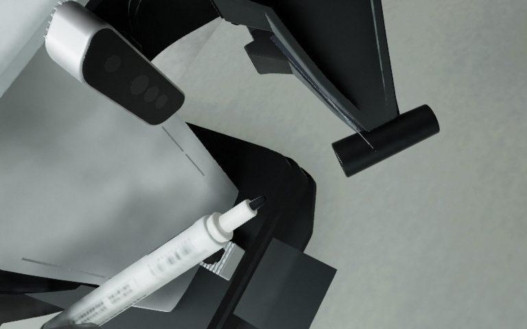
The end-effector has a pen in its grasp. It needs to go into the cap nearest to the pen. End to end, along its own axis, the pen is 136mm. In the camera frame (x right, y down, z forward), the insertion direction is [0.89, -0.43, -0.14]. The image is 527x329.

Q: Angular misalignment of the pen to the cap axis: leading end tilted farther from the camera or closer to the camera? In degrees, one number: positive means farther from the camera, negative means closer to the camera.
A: -12.6
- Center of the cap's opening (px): (339, 160)
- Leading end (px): (266, 197)
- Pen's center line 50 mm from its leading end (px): (175, 257)
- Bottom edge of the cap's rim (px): (345, 175)
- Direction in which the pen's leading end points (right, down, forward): [0.78, -0.53, -0.34]
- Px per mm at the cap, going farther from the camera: 0.0
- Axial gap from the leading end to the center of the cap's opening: 31.1 mm
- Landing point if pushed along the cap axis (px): (340, 162)
